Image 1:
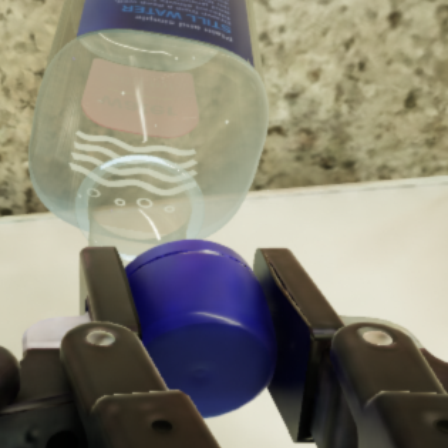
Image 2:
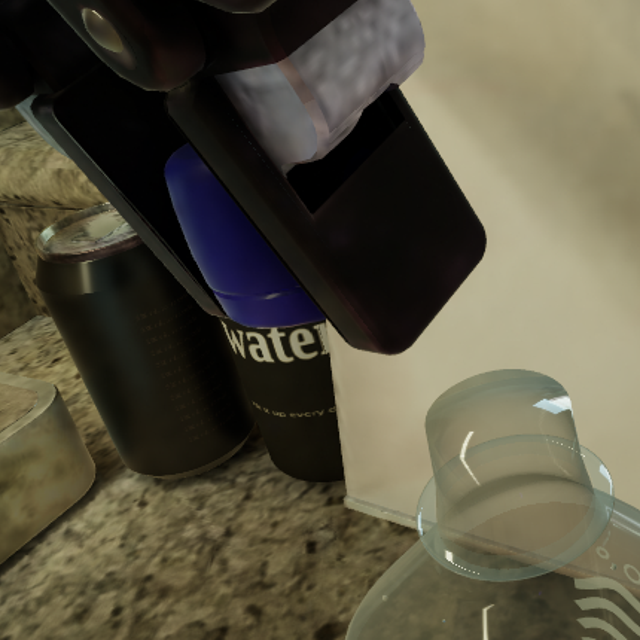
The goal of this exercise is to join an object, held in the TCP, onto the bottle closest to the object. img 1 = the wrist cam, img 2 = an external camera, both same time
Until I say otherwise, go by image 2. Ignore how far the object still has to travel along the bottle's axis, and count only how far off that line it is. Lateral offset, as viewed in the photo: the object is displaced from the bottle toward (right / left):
Left

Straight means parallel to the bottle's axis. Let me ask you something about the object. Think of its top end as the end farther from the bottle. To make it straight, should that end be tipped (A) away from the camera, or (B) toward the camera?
B

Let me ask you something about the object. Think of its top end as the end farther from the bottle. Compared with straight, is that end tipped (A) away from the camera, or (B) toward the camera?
A

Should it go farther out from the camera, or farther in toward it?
Farther out from the camera, 2.1 mm.

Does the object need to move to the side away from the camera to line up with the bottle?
Yes

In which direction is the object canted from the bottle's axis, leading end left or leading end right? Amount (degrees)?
right, 4.7°

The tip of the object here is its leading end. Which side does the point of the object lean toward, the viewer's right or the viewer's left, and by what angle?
The viewer's right, 4.7°

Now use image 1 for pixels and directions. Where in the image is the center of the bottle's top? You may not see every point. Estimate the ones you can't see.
[135, 256]

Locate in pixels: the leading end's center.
[182, 292]

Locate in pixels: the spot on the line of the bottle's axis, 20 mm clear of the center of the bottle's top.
[131, 312]

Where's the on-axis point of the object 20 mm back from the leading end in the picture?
[198, 366]

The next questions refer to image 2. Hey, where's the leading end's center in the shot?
[334, 279]

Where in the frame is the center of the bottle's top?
[497, 411]

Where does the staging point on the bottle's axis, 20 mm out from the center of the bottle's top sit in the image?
[476, 302]

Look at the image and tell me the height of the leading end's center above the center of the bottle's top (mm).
29.7 mm

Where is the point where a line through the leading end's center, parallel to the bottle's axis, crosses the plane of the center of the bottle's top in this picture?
[382, 450]

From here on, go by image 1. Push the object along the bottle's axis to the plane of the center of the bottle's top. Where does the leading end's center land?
[183, 206]

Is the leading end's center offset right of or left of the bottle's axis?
right

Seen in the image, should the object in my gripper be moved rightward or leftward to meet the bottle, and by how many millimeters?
Leftward, 10.5 mm
